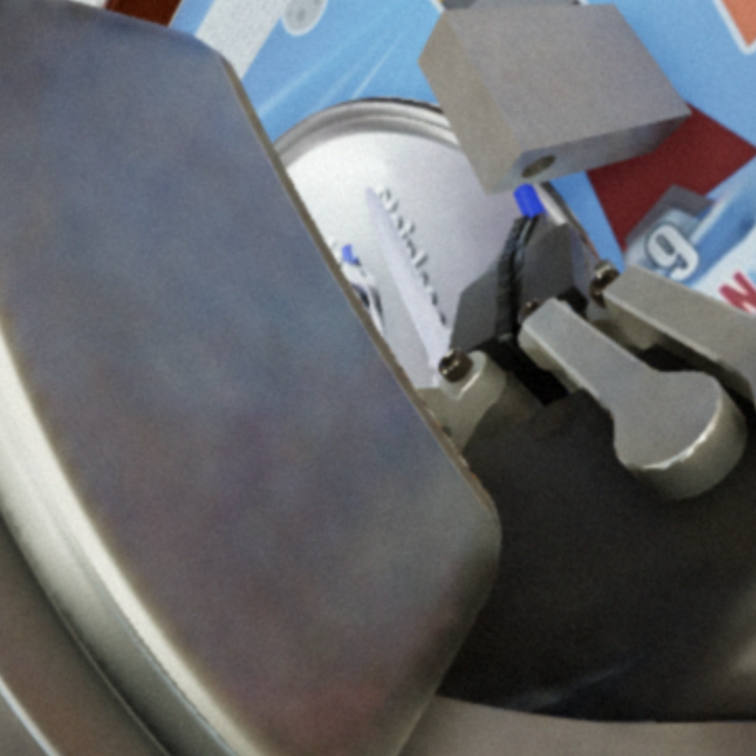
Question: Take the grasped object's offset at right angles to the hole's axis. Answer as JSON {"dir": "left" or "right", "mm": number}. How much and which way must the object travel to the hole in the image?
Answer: {"dir": "right", "mm": 6.7}
